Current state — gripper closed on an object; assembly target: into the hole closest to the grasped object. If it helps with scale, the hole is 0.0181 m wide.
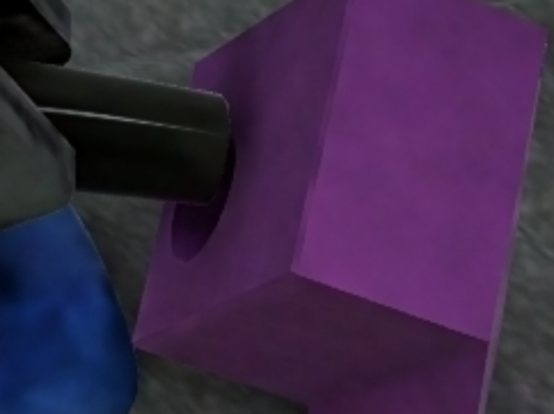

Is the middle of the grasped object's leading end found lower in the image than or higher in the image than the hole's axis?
higher

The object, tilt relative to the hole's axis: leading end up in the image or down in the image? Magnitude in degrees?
up, 11.5°

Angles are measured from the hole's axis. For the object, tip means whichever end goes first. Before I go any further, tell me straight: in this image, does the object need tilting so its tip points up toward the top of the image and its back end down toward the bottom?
No

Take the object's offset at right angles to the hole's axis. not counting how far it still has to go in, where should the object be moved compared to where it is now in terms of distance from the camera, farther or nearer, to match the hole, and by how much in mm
farther, 2.5 mm

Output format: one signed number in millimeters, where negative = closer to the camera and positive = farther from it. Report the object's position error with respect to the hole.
-2.5

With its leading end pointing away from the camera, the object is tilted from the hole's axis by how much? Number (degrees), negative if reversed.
-5.2

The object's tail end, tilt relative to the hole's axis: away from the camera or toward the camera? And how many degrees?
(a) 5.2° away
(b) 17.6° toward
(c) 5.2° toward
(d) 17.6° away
a

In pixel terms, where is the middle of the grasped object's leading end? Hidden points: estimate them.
(214, 150)

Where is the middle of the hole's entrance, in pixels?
(202, 195)

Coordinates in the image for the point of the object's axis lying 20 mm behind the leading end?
(61, 128)

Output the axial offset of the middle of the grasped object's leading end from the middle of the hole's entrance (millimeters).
1.5 mm

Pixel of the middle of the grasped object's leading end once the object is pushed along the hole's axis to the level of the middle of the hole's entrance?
(225, 154)

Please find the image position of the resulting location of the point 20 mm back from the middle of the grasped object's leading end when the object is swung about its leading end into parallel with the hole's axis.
(72, 98)
